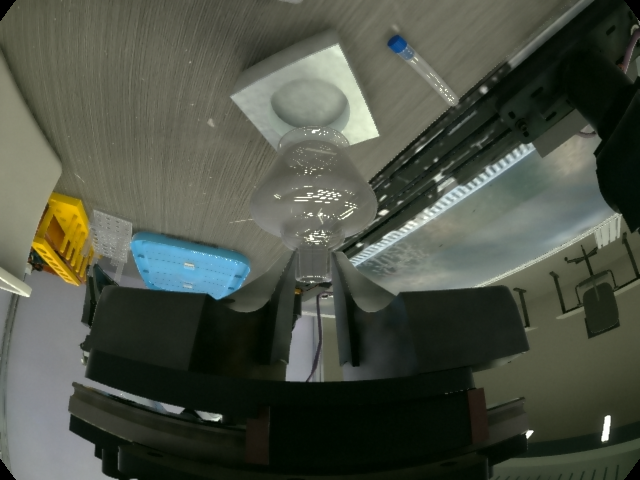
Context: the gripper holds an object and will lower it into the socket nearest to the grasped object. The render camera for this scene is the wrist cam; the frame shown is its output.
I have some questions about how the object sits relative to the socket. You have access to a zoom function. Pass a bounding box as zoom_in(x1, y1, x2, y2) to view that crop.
zoom_in(130, 0, 470, 340)
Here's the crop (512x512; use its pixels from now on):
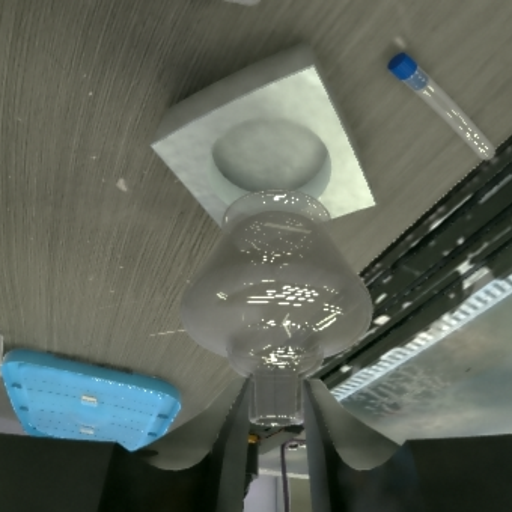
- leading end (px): (276, 223)
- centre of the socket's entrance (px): (268, 171)
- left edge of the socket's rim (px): (206, 172)
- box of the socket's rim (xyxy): [206, 116, 331, 217]
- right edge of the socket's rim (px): (331, 172)
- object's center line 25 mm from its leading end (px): (276, 268)
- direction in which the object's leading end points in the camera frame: [0.00, -0.95, 0.32]
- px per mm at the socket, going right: 2.0
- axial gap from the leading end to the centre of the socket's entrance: 29.2 mm
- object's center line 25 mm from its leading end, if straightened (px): (277, 262)
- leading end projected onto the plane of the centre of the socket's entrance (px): (276, 186)
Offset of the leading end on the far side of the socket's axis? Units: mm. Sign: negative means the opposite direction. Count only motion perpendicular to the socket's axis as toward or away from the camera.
9.5
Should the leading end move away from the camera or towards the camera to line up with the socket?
towards
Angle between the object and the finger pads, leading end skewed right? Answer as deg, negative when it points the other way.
0
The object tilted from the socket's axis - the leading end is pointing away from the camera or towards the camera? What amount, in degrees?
10° towards
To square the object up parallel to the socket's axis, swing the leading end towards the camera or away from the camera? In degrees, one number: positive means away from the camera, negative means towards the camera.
10
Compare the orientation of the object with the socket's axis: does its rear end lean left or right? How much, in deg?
1° left
